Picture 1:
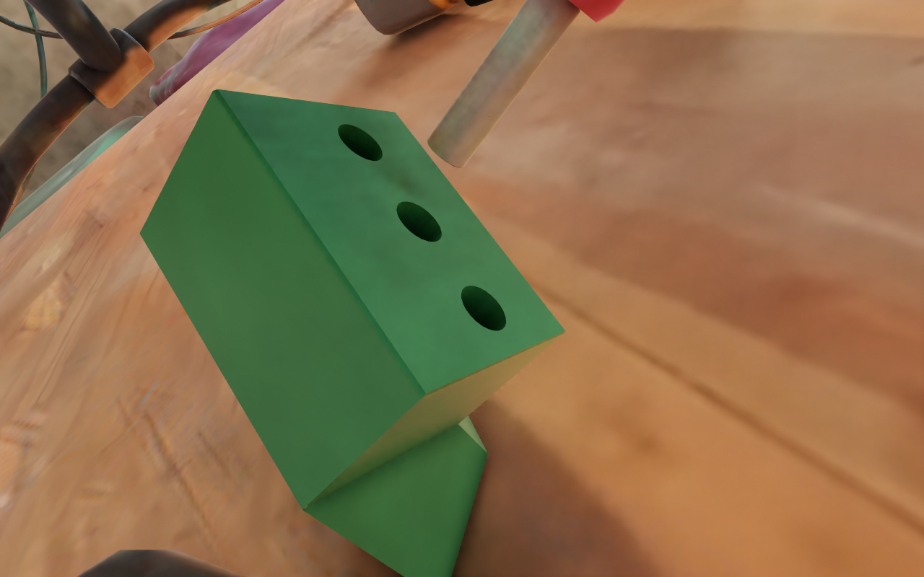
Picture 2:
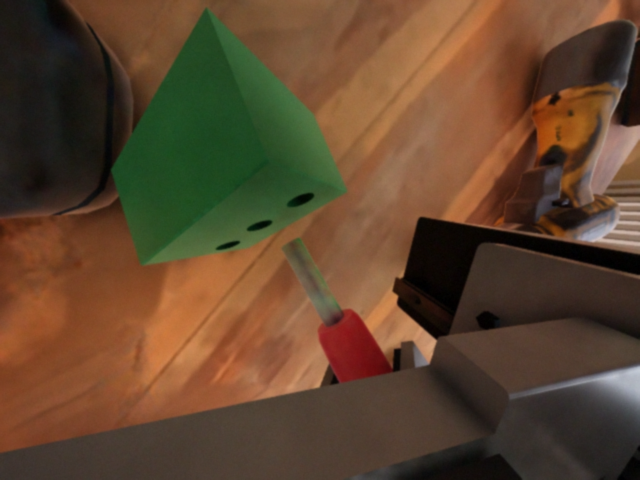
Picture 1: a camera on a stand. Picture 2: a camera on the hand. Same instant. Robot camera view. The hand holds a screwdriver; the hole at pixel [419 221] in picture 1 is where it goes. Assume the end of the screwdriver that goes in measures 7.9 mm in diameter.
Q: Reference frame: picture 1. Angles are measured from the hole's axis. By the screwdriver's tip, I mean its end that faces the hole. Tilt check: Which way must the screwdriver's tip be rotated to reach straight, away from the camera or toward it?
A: The tip must be rotated 7° away from the camera.
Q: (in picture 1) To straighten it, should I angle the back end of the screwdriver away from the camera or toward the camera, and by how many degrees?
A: Toward the camera, 7 degrees
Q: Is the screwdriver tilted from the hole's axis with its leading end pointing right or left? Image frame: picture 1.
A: right
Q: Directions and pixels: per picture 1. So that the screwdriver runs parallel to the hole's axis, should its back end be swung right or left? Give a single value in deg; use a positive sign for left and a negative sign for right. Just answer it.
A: -3
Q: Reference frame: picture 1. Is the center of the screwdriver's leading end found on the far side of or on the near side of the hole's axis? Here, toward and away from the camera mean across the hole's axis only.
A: far side
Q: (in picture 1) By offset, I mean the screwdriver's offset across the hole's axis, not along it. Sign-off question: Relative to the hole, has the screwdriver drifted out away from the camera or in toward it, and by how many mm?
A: Out away from the camera, 6.7 mm
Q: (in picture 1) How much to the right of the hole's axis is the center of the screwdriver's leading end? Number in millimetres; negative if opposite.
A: -3.9
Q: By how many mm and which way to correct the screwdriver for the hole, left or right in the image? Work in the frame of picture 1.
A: 3.9 mm right
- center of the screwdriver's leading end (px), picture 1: (444, 154)
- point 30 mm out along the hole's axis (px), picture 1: (533, 86)
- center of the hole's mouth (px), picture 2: (259, 225)
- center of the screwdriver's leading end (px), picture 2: (290, 242)
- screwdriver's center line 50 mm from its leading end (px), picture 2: (363, 370)
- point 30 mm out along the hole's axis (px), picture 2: (290, 306)
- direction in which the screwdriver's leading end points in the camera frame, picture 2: [-0.50, -0.86, 0.06]
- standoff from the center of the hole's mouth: 9.7 mm
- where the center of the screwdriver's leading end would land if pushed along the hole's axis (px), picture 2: (280, 218)
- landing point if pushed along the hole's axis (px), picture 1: (413, 193)
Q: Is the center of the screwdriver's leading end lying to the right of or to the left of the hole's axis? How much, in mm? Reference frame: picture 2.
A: right, 7.7 mm
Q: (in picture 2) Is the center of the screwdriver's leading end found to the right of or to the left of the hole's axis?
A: right
